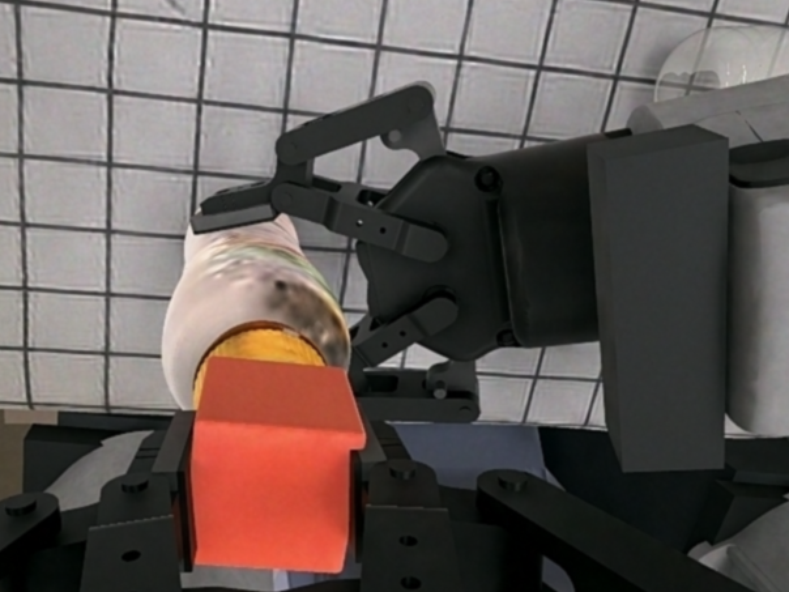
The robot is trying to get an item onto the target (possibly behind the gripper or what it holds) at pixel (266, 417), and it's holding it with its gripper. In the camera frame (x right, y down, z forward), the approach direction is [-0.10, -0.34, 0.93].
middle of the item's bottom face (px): x=269, y=421
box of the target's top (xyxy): [196, 352, 335, 476]
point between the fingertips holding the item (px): x=270, y=452
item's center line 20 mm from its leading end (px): x=271, y=463
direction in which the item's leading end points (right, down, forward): [-0.05, -0.33, 0.94]
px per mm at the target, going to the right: 3.8
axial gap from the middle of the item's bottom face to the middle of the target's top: 2.3 mm
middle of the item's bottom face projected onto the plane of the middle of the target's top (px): x=269, y=417
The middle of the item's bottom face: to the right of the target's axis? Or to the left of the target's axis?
right
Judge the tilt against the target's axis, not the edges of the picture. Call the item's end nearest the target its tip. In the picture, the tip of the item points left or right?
right
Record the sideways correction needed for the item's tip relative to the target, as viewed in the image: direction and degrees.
Left, 3°
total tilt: 3 deg
